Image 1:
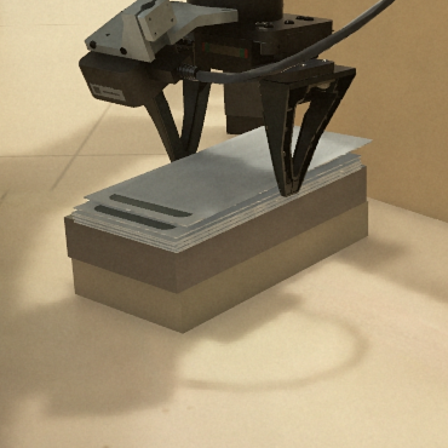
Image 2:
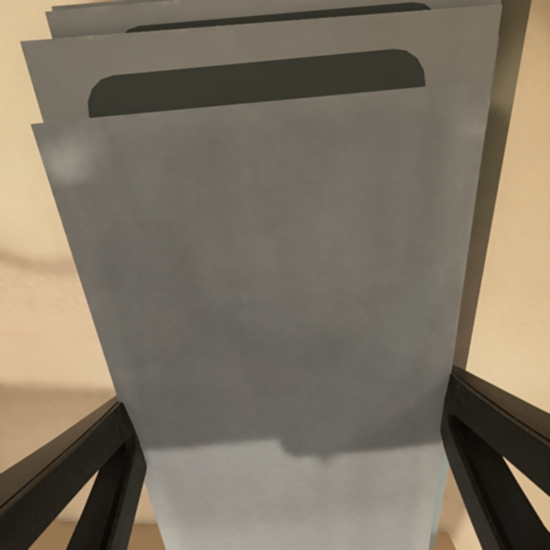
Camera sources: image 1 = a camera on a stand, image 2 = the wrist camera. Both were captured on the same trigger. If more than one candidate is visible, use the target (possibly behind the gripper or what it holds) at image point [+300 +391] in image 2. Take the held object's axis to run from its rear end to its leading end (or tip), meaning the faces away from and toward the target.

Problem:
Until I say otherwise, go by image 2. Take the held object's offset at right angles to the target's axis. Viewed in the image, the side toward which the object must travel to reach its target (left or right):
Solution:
Right
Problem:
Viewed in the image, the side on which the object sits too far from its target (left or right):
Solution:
Left
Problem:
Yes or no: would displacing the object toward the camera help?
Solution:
Yes
